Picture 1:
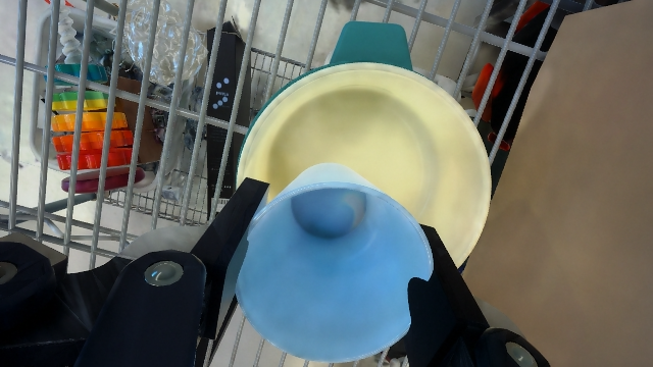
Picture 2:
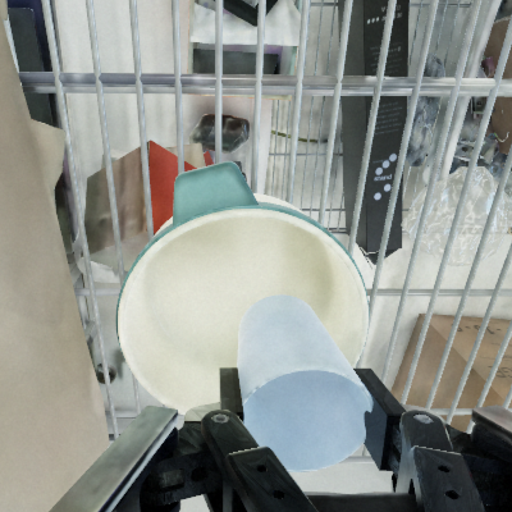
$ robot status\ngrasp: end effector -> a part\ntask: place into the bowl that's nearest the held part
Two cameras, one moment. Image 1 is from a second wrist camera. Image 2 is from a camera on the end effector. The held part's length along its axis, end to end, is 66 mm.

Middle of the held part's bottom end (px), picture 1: (328, 202)
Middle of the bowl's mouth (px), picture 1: (364, 199)
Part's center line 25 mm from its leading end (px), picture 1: (329, 220)
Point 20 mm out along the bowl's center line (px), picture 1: (370, 213)
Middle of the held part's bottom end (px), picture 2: (277, 328)
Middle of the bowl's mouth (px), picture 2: (243, 335)
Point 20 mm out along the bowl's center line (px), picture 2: (247, 358)
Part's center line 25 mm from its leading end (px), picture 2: (285, 357)
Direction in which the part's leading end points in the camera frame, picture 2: [-0.01, -0.49, 0.87]
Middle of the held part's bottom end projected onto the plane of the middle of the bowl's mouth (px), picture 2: (277, 326)
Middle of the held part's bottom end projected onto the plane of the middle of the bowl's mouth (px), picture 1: (328, 200)

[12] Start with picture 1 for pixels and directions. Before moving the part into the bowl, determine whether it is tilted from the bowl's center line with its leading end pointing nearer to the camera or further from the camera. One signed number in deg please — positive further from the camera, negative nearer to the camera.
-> 0
